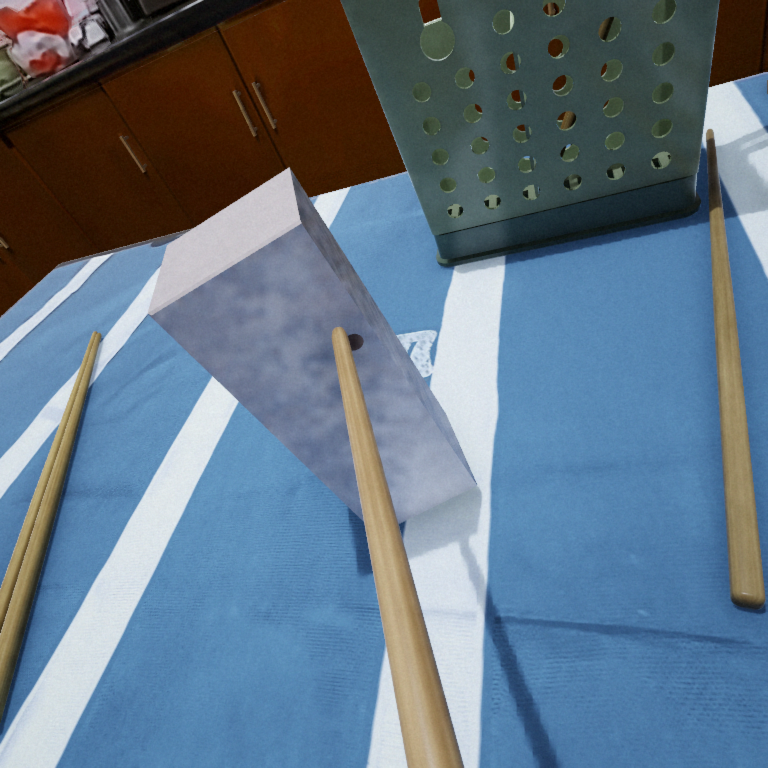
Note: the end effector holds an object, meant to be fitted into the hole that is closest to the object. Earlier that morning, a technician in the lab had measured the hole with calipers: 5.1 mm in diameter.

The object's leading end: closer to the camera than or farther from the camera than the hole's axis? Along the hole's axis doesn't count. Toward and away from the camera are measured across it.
Closer
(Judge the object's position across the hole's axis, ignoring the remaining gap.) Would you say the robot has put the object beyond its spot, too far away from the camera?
No
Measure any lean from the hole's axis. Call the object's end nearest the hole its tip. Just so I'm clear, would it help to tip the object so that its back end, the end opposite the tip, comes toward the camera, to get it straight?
No
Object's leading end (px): (338,331)
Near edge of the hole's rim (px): (351,334)
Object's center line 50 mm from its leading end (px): (371,481)
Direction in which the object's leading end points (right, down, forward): [-0.18, -0.57, 0.80]
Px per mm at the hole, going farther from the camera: 3.3
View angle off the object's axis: 29.8 degrees
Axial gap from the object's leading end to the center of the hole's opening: 3 mm
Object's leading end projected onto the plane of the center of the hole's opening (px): (336,325)
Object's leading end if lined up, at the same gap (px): (355,348)
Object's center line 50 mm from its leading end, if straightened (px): (378,493)
